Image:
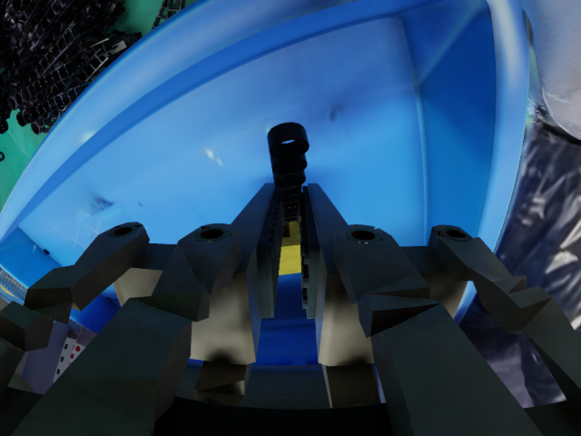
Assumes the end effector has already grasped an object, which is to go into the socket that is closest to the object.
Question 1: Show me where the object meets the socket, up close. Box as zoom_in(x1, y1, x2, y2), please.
zoom_in(240, 170, 350, 280)
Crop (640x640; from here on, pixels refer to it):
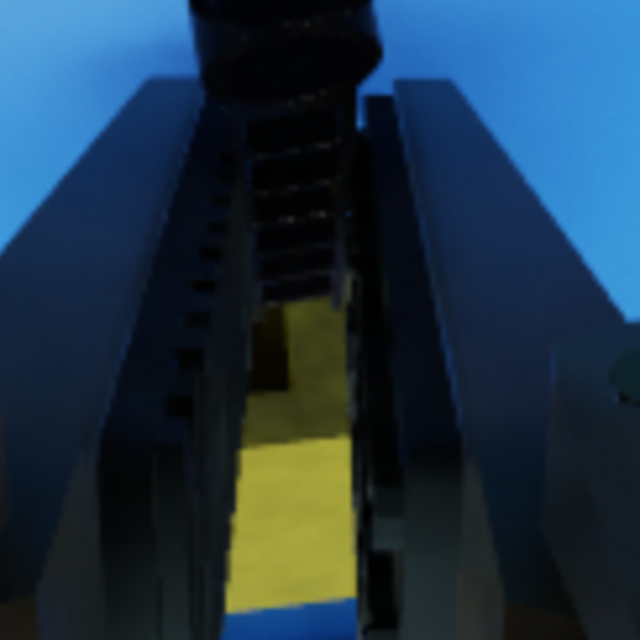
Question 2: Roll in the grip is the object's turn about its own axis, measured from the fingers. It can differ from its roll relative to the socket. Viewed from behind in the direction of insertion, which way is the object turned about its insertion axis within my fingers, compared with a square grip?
Anticlockwise
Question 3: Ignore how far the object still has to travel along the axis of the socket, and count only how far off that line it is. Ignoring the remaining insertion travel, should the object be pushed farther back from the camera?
Yes.
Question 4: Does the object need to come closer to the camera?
No.
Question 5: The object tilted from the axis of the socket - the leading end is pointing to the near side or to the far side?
far side
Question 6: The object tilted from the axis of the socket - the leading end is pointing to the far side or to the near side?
far side
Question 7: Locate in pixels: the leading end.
(293, 289)
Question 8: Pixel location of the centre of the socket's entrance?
(219, 347)
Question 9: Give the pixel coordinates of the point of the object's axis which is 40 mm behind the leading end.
(286, 77)
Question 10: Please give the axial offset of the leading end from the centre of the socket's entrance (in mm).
13.2 mm
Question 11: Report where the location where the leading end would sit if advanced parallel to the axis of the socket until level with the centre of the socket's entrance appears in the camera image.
(297, 365)
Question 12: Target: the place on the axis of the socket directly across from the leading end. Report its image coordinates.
(207, 270)
